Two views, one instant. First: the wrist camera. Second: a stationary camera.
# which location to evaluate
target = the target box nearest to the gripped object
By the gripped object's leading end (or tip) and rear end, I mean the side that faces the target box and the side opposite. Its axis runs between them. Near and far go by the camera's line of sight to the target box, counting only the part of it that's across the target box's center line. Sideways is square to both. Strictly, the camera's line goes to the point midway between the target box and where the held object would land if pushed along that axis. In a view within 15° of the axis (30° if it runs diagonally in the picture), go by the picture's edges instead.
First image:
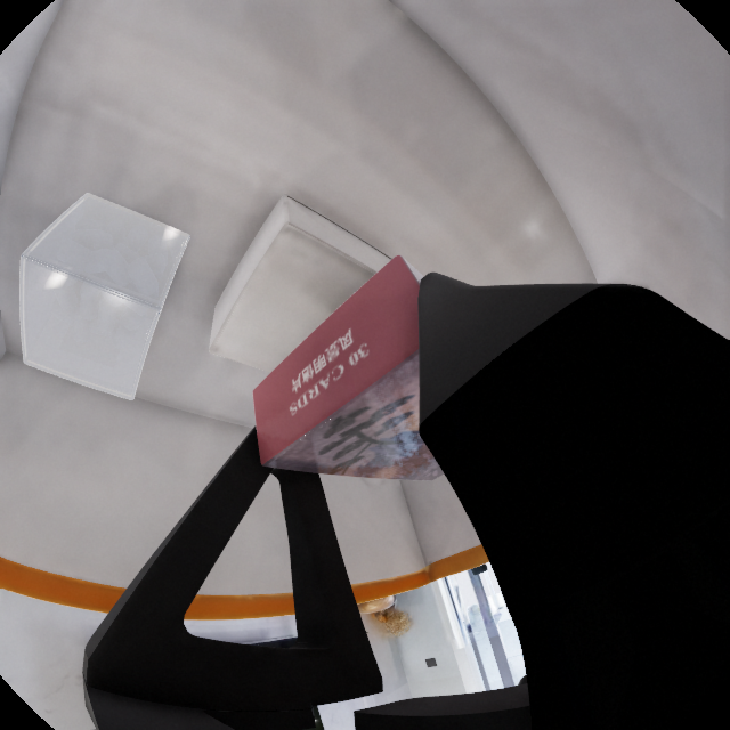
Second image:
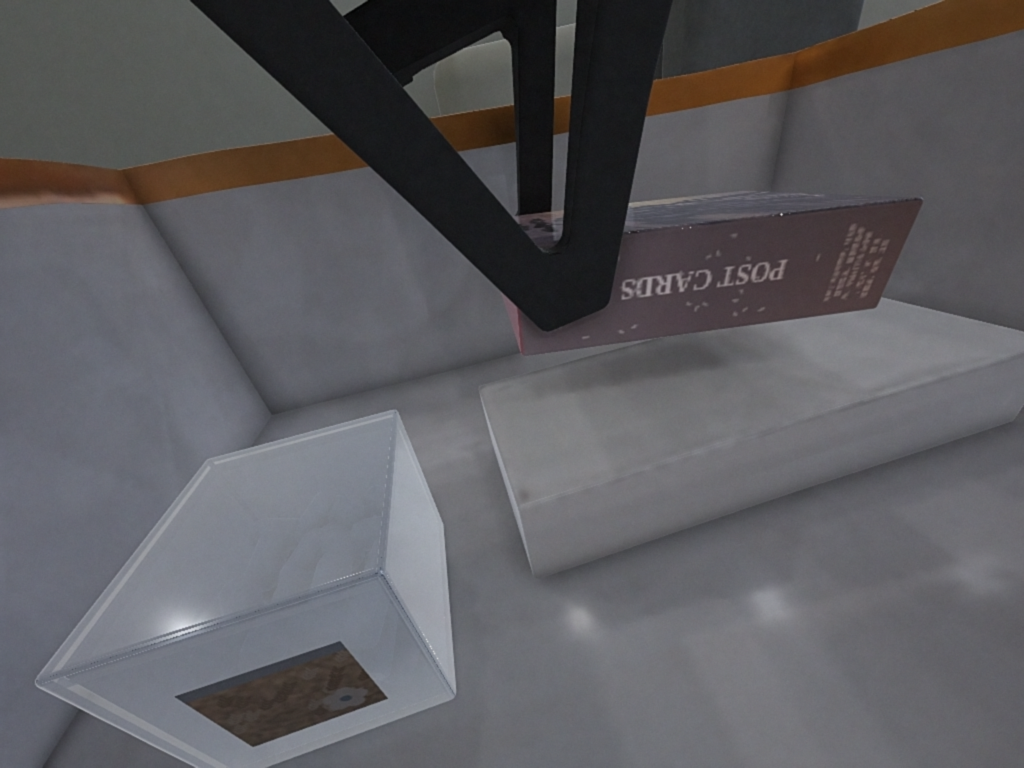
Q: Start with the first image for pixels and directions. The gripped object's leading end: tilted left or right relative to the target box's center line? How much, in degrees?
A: 1 deg left
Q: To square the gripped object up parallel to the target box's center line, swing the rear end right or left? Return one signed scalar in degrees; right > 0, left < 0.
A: -1
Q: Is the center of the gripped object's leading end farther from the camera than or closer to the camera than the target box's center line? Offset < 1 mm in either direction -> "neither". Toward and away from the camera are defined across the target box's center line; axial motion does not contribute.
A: Closer
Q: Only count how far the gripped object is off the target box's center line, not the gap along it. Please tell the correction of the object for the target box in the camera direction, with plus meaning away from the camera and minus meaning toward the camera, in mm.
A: +23 mm
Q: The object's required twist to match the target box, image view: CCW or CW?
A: CCW
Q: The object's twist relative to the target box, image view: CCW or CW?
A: CW
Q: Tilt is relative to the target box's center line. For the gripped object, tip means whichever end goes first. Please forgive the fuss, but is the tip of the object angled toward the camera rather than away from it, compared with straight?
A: Yes
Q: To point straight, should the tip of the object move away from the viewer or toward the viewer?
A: away
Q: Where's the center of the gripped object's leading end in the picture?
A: (408, 377)
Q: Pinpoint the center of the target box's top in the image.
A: (405, 366)
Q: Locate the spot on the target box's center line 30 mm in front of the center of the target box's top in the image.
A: (430, 427)
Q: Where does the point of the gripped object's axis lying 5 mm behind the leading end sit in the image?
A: (414, 390)
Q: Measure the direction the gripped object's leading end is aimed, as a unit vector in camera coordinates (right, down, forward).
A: [-0.27, -0.77, 0.58]
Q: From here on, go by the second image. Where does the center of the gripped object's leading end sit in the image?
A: (650, 299)
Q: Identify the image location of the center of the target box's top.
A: (731, 364)
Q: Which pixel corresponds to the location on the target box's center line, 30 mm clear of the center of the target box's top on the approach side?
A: (747, 261)
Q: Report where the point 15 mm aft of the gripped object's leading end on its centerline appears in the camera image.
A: (656, 244)
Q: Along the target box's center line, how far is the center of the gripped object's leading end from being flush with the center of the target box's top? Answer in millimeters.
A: 22 mm
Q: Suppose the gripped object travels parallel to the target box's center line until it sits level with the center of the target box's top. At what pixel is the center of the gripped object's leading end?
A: (648, 365)
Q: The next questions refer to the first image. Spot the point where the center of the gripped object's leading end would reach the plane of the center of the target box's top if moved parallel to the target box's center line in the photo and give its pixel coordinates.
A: (390, 331)
